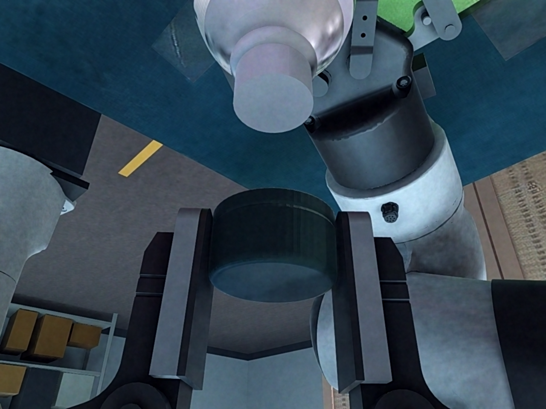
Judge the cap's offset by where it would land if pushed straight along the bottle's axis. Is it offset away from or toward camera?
Toward
